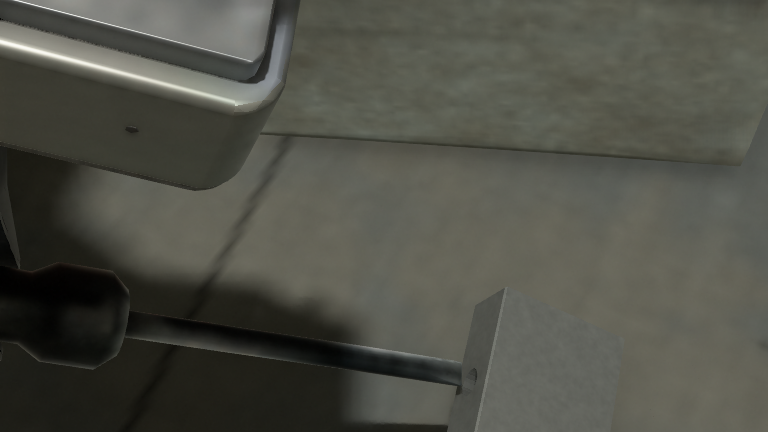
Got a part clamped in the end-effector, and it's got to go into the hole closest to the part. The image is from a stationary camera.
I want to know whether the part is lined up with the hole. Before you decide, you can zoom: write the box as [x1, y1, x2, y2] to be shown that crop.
[340, 252, 520, 432]
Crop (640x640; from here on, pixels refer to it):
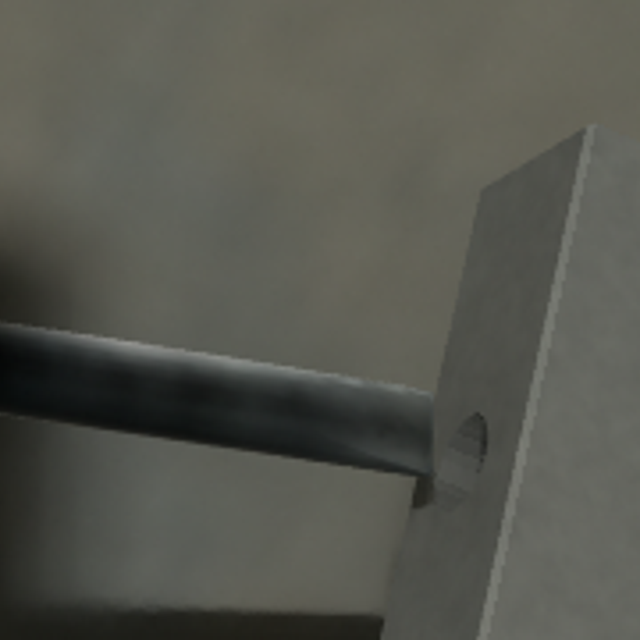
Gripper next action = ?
Tilt the part's tail end 12° toward the top of the picture and 3° to the far side, pivoting on its leading end. Shift the part 0.9 mm toward the bottom of the picture and 2.0 mm to the far side. Then push it straight in.
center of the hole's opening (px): [461, 463]
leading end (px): [431, 435]
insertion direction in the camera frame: [0.88, 0.39, 0.28]
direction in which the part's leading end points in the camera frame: [0.92, 0.20, 0.34]
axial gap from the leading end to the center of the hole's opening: 3.5 mm
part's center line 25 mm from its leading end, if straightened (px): [93, 294]
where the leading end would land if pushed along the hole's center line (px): [478, 454]
